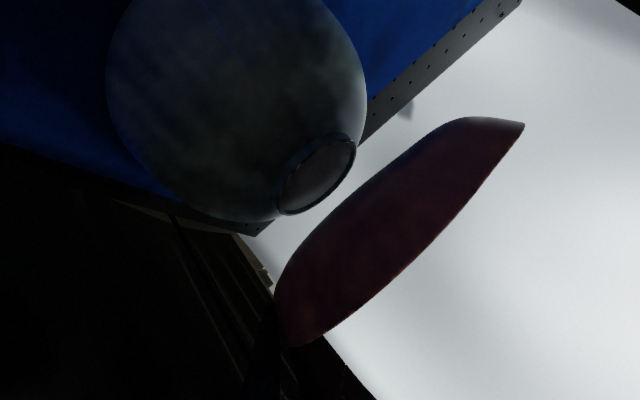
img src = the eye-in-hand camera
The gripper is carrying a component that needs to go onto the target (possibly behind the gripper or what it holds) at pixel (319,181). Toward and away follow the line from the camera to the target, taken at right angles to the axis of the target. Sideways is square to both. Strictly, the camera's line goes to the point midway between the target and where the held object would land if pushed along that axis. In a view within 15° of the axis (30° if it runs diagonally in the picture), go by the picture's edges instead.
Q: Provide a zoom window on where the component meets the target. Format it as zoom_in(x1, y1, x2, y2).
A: zoom_in(210, 60, 500, 350)
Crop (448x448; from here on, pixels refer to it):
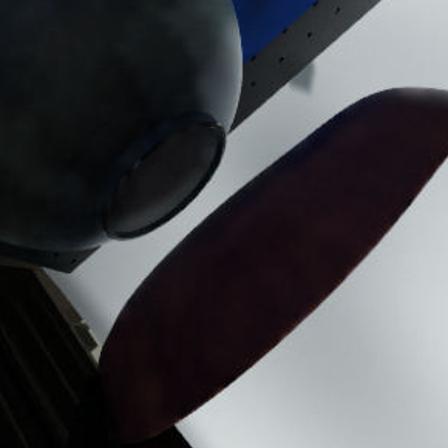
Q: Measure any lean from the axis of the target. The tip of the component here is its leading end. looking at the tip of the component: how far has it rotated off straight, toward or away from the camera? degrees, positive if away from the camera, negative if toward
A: -9°
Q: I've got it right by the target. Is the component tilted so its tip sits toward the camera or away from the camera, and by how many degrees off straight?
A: Tip toward the camera, 9°
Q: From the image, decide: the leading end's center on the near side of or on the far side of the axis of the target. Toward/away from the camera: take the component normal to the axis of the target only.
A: far side
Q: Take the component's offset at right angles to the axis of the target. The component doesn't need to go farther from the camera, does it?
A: No, it doesn't.
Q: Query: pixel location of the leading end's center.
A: [220, 228]
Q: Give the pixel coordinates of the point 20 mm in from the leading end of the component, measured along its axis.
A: [261, 271]
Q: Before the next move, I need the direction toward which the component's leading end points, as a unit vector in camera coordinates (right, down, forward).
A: [-0.66, -0.72, 0.21]
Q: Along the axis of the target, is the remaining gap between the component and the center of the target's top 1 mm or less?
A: no
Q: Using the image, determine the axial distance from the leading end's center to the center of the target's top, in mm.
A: 23.4 mm
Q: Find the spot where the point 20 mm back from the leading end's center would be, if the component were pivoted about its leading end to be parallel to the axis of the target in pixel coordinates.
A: [261, 271]
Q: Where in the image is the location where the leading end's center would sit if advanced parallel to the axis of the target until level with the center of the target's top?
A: [178, 184]
